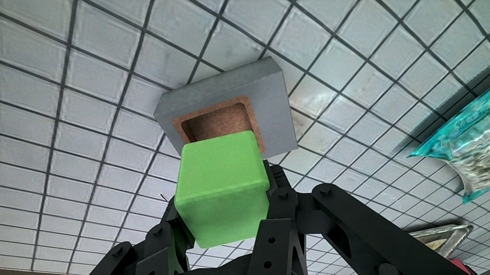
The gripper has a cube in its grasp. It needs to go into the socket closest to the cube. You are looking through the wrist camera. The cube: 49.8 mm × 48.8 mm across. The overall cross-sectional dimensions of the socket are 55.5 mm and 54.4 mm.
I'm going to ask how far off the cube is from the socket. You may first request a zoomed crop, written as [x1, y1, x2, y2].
[110, 0, 320, 210]
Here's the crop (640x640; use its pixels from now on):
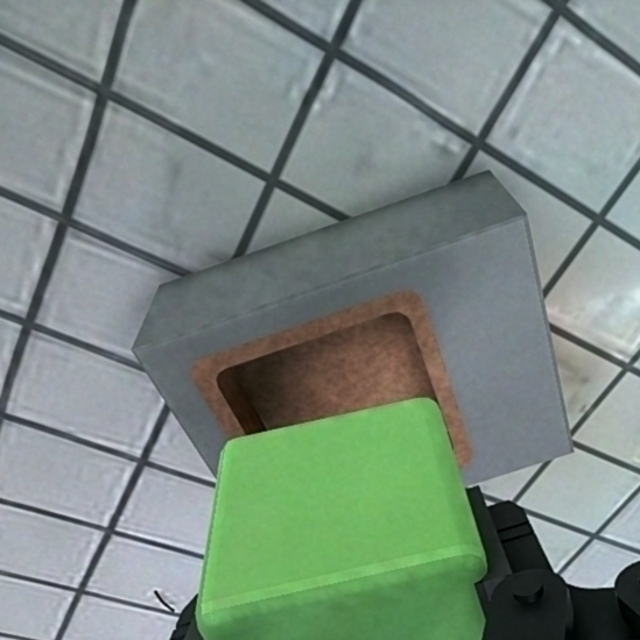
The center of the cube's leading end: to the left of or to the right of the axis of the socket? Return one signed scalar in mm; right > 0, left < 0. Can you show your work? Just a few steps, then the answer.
Leading end at (350, 491), socket at (342, 418)
Gap along the axis ≈ 34.8 mm
Pushed straight in, it lands at (344, 411)
Its miss has a component of 1.9 px right
Scale that way ≈ 3.48 px/mm
Offset = 1.9 / 3.48 = 0.5 mm
Answer: 0.5
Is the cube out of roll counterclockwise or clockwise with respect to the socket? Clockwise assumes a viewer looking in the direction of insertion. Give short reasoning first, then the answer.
Across its leading end, its midline runs from (254, 512) to (446, 469)
Matched to the socket, that would run from (259, 520) to (444, 460)
So it's rolled about 7° clockwise
Answer: clockwise
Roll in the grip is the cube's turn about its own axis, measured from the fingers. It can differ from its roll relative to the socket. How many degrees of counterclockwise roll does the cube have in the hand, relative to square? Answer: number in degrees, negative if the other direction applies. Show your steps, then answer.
Across its leading end, its midline runs from (254, 512) to (446, 469)
Square in the fingers, that would run from (258, 519) to (445, 462)
So it's rolled about 6° clockwise
Answer: -6
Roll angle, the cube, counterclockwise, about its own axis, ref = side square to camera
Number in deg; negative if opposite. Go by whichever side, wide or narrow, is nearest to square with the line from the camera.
9
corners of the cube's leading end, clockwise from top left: (222, 437), (432, 391), (459, 535), (282, 575)
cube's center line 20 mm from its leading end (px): (356, 550)
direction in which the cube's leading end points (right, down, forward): [-0.14, -0.57, 0.81]
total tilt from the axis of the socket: 0 degrees
